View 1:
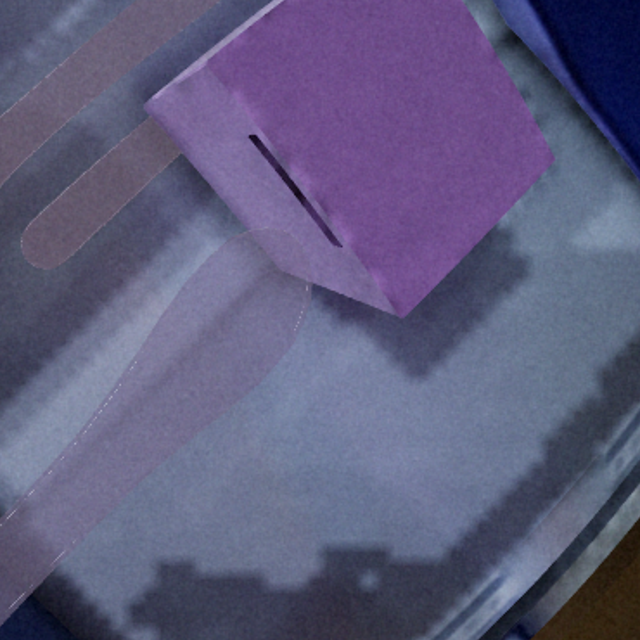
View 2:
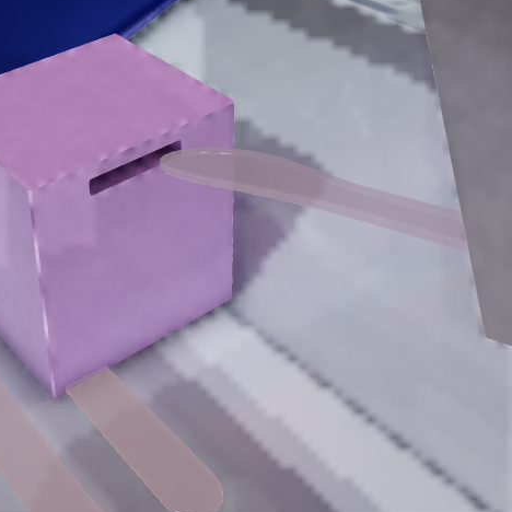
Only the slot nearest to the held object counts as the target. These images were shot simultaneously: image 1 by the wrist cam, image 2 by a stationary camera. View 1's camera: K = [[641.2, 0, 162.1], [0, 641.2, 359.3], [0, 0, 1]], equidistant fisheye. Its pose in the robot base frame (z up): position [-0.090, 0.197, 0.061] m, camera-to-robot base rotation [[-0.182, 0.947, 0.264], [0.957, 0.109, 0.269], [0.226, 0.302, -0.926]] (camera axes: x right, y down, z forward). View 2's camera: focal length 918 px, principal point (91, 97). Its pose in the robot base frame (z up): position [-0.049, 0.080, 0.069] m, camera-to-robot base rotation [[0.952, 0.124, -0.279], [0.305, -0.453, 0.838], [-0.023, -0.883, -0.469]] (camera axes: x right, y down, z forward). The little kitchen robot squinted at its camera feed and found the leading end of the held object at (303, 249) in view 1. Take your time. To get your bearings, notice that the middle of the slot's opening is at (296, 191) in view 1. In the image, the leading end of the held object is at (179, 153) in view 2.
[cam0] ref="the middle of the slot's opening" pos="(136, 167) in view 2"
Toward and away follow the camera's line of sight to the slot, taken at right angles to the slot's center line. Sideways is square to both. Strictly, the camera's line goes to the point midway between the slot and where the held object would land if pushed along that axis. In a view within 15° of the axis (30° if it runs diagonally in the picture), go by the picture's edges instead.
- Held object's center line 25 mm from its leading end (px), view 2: (253, 173)
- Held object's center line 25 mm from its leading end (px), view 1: (205, 355)

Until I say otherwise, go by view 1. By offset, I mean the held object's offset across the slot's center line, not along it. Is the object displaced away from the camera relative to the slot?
No

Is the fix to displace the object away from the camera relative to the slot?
Yes

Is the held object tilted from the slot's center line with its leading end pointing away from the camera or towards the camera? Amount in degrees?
18° away

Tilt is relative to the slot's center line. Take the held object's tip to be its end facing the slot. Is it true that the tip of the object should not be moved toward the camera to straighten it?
No
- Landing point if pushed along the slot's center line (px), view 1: (330, 224)
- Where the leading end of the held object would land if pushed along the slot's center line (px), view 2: (161, 141)
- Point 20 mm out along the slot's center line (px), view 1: (210, 270)
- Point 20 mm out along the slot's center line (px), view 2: (195, 210)
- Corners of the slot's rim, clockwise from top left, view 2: (88, 180), (181, 139), (181, 155), (90, 196)

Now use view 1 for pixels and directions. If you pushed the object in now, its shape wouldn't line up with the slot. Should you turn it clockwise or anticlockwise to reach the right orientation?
Turn it anticlockwise.
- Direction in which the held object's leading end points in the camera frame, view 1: [0.66, -0.70, 0.27]
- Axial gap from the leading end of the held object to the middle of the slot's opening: 6 mm
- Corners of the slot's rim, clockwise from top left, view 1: (247, 135), (255, 133), (343, 248), (332, 245)
